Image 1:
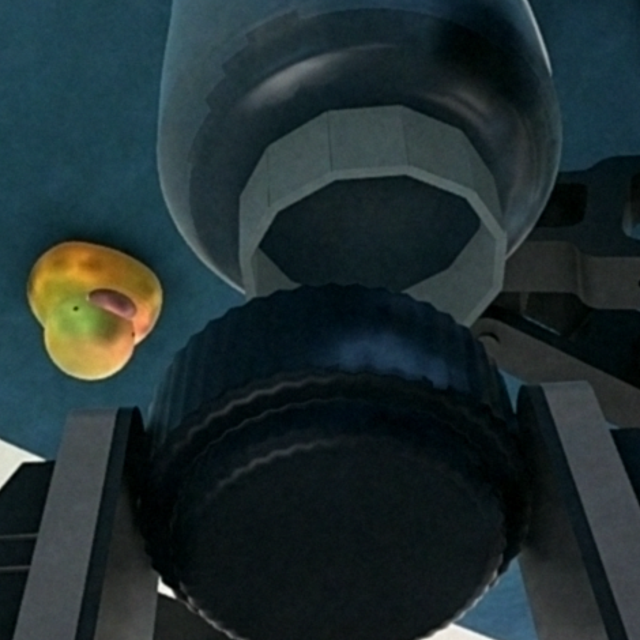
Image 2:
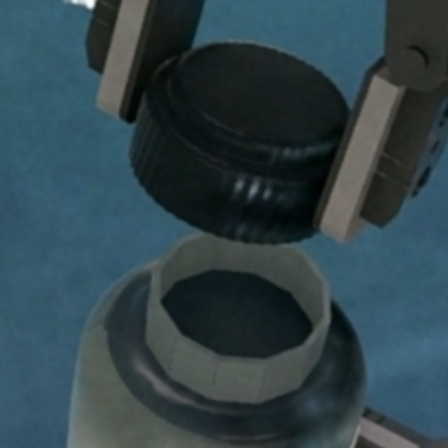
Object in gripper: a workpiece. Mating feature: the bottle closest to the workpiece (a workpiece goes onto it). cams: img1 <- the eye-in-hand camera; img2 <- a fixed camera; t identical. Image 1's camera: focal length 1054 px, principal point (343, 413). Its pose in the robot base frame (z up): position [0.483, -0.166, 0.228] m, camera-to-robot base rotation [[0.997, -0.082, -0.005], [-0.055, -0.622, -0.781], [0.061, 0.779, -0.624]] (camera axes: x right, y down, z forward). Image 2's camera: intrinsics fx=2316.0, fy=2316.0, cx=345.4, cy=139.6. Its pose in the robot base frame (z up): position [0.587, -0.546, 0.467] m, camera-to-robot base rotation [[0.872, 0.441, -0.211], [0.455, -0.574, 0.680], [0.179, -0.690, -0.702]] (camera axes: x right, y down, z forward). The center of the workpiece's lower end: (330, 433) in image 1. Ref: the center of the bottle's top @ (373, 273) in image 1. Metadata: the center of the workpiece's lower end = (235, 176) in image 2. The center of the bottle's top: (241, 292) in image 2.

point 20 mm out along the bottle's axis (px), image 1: (386, 388)
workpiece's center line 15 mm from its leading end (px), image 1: (336, 526)
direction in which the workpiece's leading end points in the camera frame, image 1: [-0.05, -0.63, 0.77]
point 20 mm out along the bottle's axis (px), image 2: (257, 224)
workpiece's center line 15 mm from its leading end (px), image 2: (255, 112)
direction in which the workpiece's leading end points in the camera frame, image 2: [-0.27, 0.79, 0.55]
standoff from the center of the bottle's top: 27.4 mm
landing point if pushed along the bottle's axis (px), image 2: (215, 270)
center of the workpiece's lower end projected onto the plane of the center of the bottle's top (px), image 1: (319, 268)
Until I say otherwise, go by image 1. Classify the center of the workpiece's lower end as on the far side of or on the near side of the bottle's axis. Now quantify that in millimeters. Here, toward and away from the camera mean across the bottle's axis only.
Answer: 1.8 mm to the near side
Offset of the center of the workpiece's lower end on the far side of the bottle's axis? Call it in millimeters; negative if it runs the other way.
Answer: -1.8
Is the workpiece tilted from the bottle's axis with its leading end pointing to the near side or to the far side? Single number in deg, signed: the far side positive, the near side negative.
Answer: 12
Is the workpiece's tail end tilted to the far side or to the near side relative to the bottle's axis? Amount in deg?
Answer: 12° to the near side
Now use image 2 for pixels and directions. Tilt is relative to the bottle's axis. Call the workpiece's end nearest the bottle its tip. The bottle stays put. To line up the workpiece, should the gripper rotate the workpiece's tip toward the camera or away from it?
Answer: Rotate the tip 11° away from the camera.
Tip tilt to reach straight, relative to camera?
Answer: 11° away from the camera.
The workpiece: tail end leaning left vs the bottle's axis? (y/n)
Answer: no
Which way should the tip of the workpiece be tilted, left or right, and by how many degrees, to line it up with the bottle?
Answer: Right, 4 degrees
